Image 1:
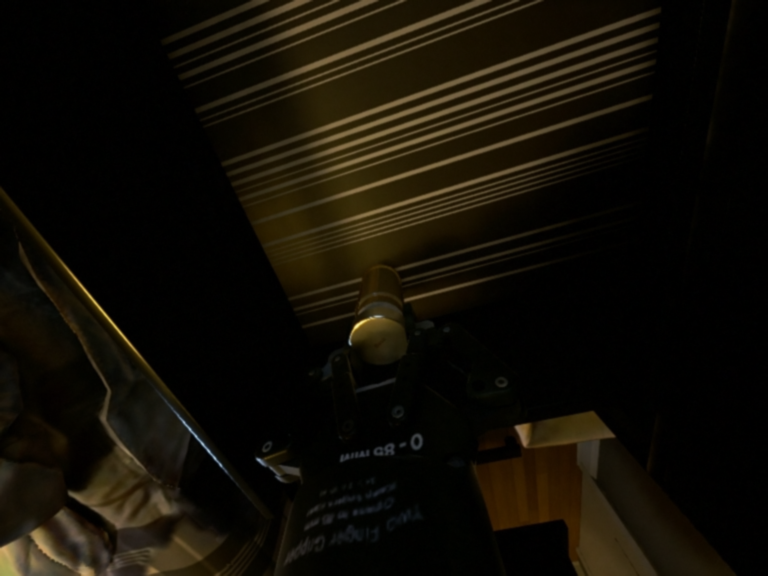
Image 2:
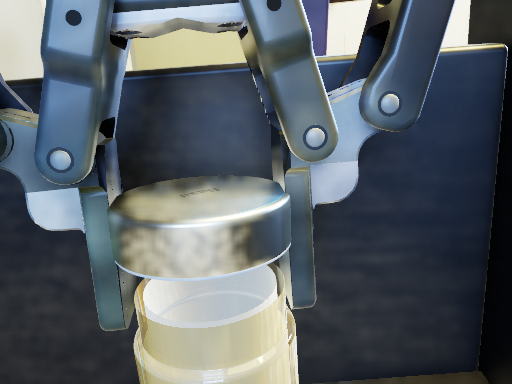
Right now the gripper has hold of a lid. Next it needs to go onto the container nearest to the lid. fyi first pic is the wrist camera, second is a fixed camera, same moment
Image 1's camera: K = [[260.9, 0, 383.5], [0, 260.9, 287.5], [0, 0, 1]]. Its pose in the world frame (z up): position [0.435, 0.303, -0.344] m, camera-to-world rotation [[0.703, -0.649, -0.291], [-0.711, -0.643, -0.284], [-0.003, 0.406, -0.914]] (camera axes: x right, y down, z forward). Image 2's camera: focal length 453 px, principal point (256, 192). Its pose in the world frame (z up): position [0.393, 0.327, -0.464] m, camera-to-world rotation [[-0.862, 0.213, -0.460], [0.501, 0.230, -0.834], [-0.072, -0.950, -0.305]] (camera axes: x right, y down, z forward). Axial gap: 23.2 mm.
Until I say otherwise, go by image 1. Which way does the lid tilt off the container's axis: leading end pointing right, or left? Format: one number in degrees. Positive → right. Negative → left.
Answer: 0.0

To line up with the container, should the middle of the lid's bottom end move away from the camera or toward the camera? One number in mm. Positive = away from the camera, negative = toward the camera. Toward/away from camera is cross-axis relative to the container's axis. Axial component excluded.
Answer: +0.5

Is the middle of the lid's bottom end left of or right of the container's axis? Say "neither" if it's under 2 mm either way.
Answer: neither

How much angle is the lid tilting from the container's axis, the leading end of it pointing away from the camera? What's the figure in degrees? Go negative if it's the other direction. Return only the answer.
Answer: -3.9

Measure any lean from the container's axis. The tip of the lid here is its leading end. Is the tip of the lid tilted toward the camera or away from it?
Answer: toward
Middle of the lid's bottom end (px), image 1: (380, 331)
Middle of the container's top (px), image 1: (380, 316)
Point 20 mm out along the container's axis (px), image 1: (380, 329)
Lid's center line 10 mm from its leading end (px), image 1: (379, 339)
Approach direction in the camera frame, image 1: [0.00, -0.41, 0.91]
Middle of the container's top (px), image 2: (214, 321)
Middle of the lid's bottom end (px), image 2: (204, 243)
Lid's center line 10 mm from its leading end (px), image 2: (201, 205)
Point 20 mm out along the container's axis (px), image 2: (206, 254)
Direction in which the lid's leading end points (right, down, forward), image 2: [0.05, 0.97, 0.24]
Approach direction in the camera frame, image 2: [0.07, 0.95, 0.30]
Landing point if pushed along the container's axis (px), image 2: (213, 322)
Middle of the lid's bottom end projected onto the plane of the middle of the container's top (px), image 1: (380, 315)

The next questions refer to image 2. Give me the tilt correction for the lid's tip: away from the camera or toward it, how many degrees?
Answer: Away from the camera, 3.5°
